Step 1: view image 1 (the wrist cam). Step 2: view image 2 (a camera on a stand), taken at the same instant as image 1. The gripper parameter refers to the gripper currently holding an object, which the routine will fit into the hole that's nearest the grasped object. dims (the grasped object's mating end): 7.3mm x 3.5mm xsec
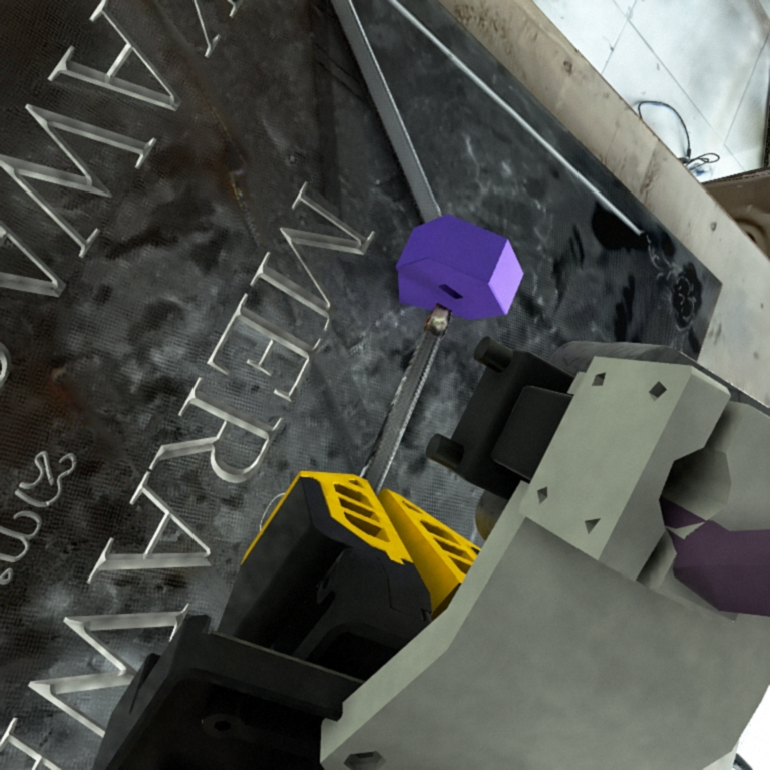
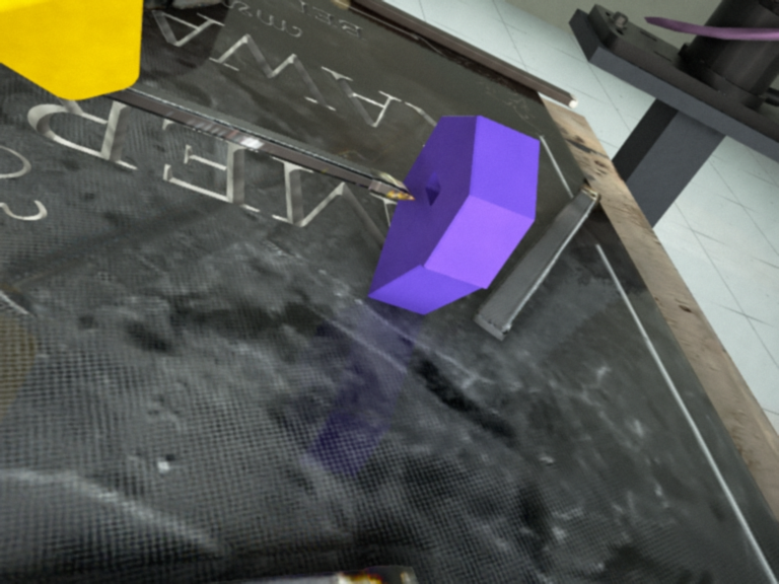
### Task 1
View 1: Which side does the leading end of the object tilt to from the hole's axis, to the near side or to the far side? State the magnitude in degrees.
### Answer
Near side, 1°
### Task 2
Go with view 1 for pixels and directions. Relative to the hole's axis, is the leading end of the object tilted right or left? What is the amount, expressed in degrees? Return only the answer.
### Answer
Left, 1°
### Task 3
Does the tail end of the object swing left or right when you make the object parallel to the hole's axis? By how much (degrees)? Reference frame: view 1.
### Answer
Left, 1°
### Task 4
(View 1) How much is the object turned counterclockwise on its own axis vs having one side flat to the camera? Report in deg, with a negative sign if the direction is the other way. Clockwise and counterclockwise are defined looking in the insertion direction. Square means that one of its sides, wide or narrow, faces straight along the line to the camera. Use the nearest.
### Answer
-19
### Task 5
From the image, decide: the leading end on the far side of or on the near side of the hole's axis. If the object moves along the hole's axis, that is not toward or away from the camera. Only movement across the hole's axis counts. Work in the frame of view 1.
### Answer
Far side
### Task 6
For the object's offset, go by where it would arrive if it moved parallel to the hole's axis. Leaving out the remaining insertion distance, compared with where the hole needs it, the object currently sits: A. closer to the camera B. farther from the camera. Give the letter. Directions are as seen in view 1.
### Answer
B
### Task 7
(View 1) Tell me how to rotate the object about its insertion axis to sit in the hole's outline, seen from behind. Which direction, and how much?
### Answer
Clockwise, 10 degrees
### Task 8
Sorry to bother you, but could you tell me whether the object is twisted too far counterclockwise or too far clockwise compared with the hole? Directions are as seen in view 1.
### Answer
Counterclockwise
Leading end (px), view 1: (444, 306)
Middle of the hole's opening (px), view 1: (450, 291)
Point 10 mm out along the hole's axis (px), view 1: (439, 316)
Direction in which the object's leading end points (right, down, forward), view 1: [0.39, -0.90, 0.21]
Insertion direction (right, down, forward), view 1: [0.40, -0.89, 0.22]
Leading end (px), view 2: (411, 194)
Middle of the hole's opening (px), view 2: (432, 188)
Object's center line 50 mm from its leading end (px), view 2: (201, 118)
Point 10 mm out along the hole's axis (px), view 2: (394, 173)
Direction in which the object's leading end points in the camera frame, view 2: [0.88, 0.27, 0.38]
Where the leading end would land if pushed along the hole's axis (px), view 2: (429, 200)
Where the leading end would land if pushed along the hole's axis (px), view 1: (450, 295)
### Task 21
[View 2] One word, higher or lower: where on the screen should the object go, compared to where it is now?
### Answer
higher
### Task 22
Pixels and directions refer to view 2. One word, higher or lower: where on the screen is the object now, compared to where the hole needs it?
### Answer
lower
